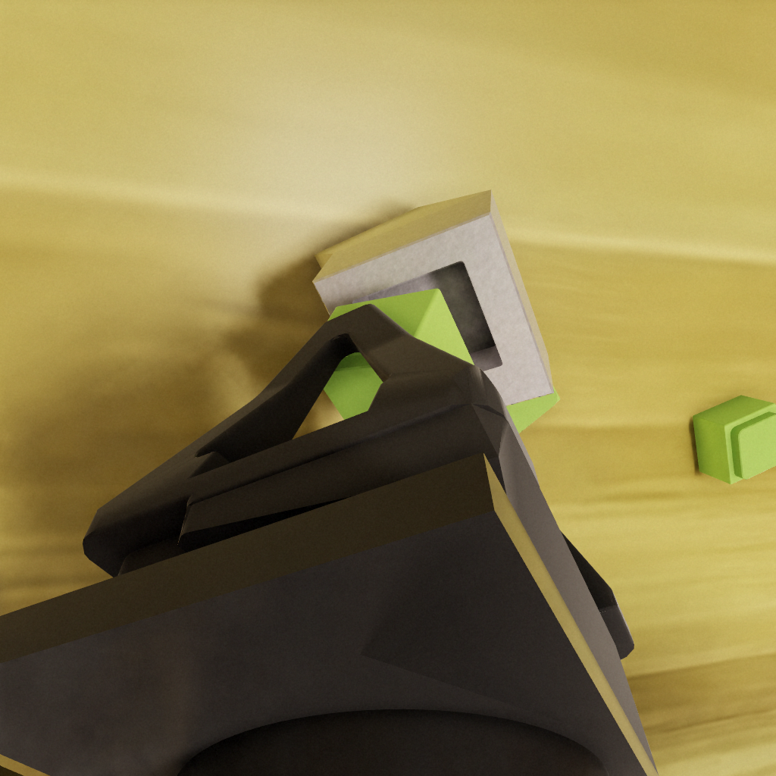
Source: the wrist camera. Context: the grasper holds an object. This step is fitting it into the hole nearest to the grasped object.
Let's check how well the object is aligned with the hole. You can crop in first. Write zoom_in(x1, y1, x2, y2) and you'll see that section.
zoom_in(280, 200, 600, 520)
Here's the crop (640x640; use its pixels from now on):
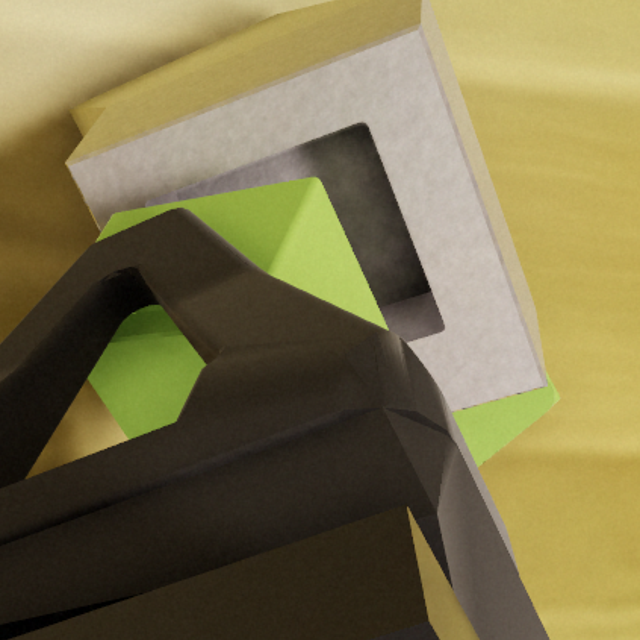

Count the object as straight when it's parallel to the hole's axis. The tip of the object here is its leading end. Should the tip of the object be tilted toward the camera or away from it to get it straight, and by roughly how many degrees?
Away from the camera, 18°

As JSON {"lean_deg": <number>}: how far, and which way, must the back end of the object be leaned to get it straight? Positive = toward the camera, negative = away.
{"lean_deg": 18}

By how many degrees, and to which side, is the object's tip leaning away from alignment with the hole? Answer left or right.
8 degrees, right

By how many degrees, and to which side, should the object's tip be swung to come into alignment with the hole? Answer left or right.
8 degrees, left

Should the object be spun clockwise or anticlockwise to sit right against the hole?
anticlockwise

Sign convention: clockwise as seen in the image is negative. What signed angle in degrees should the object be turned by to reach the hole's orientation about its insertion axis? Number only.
2

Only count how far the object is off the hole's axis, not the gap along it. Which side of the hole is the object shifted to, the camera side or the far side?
The camera side, 0.8 mm.

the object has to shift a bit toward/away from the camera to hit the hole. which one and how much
away, 0.8 mm

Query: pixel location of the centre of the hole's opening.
[296, 267]

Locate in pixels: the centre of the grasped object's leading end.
[258, 287]

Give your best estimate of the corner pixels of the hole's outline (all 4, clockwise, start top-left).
[143, 202], [365, 119], [447, 330], [236, 393]

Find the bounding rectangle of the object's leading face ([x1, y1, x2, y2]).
[110, 174, 404, 378]

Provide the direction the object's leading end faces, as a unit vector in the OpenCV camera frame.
[0.34, -0.70, 0.63]

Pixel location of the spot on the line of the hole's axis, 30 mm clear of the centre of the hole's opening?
[272, 372]

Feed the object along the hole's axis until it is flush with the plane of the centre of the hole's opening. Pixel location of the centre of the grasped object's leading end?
[267, 254]

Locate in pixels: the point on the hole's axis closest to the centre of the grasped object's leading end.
[288, 300]

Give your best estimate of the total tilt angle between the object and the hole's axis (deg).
20 deg
